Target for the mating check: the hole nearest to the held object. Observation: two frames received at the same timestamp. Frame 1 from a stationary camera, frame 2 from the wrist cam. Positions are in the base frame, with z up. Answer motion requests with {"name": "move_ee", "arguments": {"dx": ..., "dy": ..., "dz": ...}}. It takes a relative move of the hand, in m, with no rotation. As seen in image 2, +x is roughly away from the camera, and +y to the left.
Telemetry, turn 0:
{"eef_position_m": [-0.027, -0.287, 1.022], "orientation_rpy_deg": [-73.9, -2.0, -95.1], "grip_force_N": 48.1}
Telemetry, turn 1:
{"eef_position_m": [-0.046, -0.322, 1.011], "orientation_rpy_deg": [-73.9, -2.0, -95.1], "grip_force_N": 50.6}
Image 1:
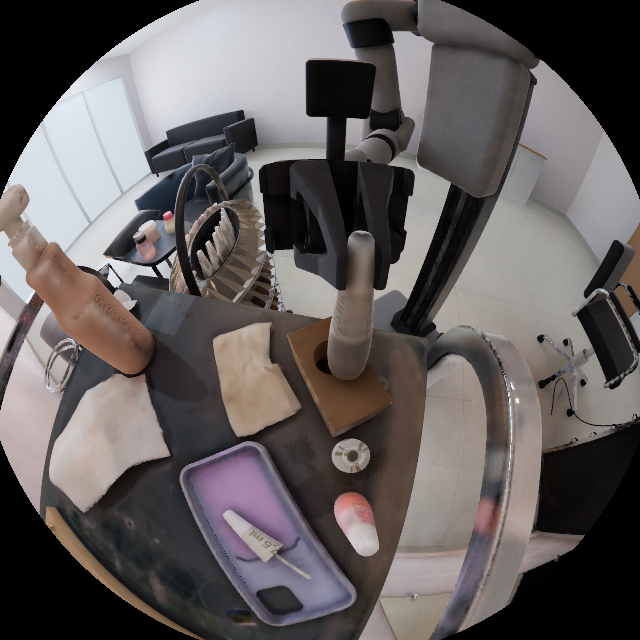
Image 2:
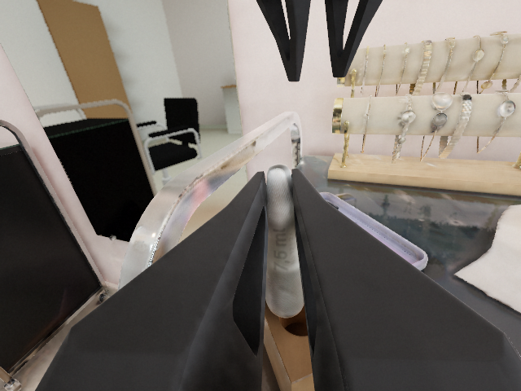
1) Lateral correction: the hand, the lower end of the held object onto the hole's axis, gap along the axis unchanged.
{"name": "move_ee", "arguments": {"dx": -0.008, "dy": -0.007, "dz": 0.000}}
